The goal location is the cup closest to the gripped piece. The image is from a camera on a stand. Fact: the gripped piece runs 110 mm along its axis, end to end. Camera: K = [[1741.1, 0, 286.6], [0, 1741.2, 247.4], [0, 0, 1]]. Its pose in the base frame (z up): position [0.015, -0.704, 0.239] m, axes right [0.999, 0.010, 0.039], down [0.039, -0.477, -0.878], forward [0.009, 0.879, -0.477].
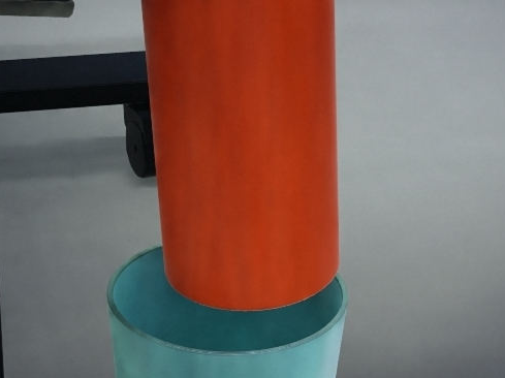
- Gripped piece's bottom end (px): [252, 267]
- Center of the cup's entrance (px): [227, 290]
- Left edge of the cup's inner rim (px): [112, 287]
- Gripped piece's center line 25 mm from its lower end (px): [246, 152]
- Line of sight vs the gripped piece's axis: 60°
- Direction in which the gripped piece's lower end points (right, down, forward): [0.04, 0.87, 0.49]
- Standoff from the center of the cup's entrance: 5.4 mm
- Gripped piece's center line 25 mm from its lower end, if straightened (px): [256, 151]
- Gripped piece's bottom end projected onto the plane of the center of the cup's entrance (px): [251, 291]
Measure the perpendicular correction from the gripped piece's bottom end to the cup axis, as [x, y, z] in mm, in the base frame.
[-4.6, 0.0, 0.0]
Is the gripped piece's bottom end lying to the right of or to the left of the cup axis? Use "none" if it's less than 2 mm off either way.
Right
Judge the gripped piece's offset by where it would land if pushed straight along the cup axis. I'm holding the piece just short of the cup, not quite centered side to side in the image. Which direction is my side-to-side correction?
Leftward.
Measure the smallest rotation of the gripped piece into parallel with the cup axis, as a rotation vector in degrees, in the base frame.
[-1, 4, 0]
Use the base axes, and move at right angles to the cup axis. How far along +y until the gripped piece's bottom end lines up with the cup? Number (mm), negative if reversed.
0.0
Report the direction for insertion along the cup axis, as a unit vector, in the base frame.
[0.00, 0.00, -1.00]
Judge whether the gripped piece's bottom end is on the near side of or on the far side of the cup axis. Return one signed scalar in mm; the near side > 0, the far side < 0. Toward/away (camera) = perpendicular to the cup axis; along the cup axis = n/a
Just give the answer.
+0.1
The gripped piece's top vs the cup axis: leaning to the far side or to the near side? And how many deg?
1° to the near side
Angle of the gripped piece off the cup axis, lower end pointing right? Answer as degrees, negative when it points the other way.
+4
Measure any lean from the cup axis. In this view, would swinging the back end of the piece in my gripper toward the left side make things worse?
Yes
